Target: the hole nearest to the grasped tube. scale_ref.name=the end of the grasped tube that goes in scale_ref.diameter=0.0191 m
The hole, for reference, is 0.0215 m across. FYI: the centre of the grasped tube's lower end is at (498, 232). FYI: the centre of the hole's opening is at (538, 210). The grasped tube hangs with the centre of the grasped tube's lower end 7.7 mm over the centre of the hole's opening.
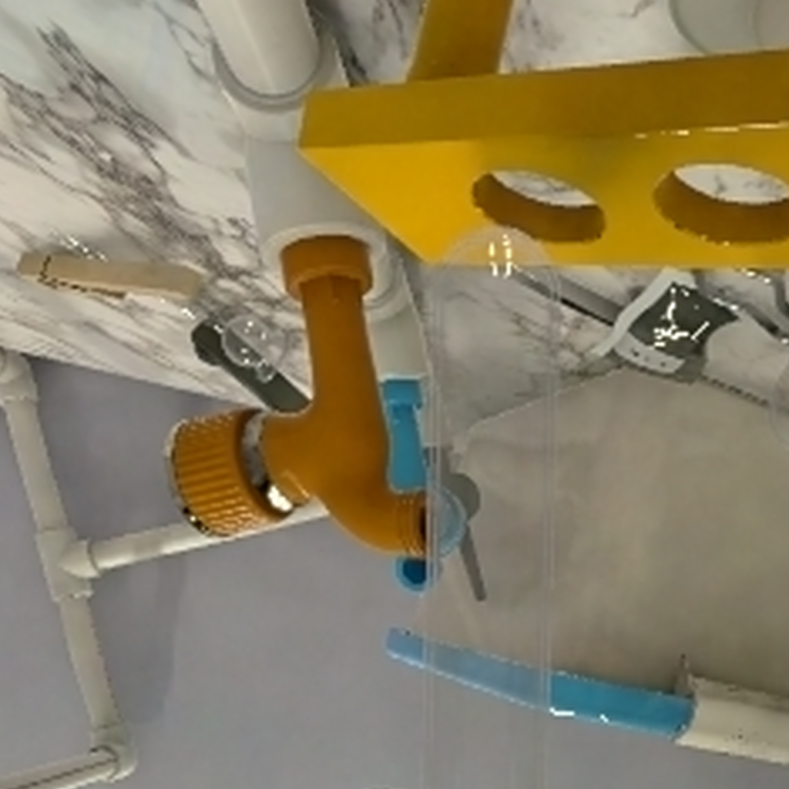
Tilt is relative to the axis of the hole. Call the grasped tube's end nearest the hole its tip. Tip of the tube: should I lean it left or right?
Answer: Right.

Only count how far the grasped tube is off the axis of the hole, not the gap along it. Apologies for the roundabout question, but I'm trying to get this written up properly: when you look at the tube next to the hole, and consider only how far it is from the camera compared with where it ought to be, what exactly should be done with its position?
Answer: Move it farther from the camera
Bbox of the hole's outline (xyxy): [471, 172, 604, 244]
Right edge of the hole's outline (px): (604, 229)
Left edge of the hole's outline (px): (471, 191)
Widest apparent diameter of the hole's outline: 137 px
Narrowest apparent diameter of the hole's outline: 63 px
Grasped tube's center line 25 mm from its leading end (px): (494, 395)
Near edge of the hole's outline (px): (547, 177)
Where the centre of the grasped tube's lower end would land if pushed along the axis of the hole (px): (509, 183)
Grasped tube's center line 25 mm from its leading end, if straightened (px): (463, 390)
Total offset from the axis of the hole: 8 mm
